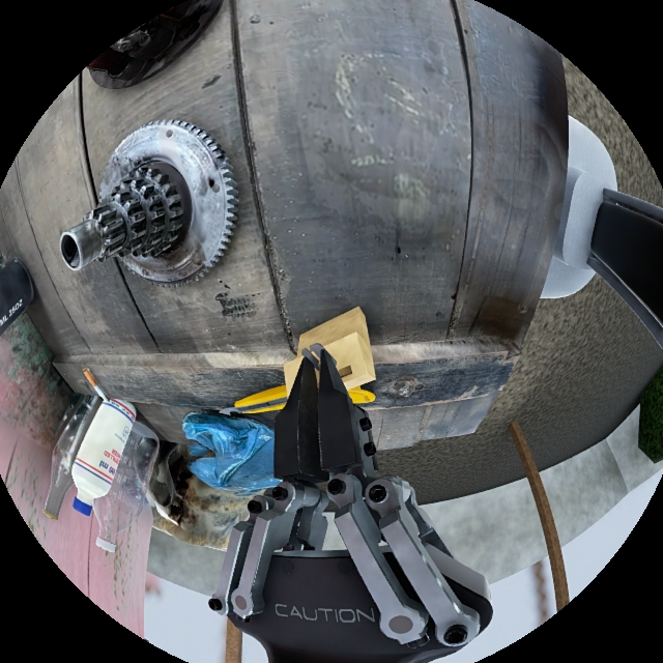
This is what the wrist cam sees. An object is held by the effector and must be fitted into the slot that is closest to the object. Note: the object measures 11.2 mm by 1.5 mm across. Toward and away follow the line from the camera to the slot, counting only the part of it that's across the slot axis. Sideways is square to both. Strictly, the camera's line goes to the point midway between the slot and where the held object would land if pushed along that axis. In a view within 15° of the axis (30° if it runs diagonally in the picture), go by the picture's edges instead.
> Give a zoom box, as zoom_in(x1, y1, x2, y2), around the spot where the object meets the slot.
zoom_in(270, 330, 380, 440)
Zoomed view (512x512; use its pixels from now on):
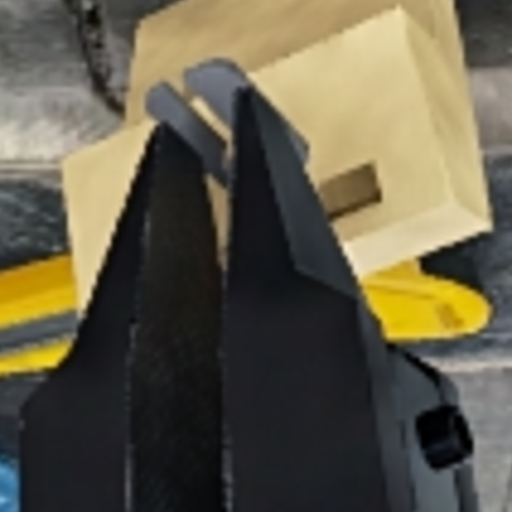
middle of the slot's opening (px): (323, 202)
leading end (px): (274, 176)
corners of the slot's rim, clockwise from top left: (265, 204), (373, 160), (383, 200), (273, 243)
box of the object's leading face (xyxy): [234, 154, 316, 198]
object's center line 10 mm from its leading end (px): (226, 127)
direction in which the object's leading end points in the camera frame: [0.51, 0.62, 0.59]
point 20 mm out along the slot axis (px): (238, 156)
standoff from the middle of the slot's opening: 11 mm
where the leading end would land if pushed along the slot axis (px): (320, 201)
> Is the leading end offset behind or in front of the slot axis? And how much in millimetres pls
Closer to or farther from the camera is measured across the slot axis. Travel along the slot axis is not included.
0 mm
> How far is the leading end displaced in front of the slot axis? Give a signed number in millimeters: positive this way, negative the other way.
0
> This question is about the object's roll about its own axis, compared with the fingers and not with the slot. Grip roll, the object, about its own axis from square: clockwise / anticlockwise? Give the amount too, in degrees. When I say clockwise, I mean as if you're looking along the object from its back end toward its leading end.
1° clockwise
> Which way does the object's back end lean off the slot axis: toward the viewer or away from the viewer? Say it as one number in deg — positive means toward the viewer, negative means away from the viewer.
-13
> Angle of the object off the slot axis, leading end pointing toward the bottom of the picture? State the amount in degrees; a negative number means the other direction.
+12
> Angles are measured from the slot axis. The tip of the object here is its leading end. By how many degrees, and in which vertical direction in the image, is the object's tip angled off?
12° down
